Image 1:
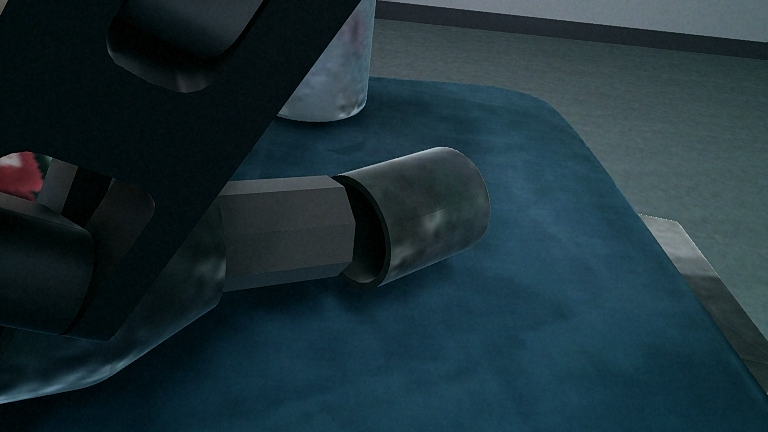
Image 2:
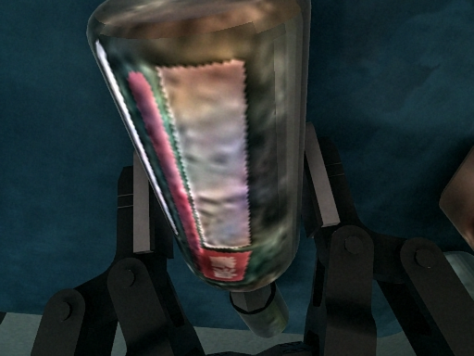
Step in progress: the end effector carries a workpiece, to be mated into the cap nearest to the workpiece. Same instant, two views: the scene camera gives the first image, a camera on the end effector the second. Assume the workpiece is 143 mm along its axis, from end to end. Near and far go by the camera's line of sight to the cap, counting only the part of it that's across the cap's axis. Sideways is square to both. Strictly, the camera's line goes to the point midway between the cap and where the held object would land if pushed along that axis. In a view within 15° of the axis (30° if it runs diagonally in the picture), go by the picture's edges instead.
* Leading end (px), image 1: (332, 225)
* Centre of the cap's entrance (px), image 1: (351, 233)
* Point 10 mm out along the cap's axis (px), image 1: (315, 245)
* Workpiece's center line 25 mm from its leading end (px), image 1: (222, 236)
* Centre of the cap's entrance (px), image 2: (252, 290)
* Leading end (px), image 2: (250, 291)
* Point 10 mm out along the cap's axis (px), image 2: (246, 281)
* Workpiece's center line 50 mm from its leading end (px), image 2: (240, 237)
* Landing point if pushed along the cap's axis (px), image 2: (253, 295)
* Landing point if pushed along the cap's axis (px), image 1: (351, 219)
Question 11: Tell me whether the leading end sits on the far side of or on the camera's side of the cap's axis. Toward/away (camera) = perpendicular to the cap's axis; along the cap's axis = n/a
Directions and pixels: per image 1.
Camera's side
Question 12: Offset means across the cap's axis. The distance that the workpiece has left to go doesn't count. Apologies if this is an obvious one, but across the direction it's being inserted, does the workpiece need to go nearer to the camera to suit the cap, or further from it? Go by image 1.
further
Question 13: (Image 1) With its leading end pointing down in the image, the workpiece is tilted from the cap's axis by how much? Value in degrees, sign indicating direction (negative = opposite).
11
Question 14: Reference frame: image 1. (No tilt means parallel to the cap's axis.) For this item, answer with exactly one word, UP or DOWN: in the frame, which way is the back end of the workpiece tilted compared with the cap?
UP
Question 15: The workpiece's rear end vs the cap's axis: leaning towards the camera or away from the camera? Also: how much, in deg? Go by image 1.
Away, 7°
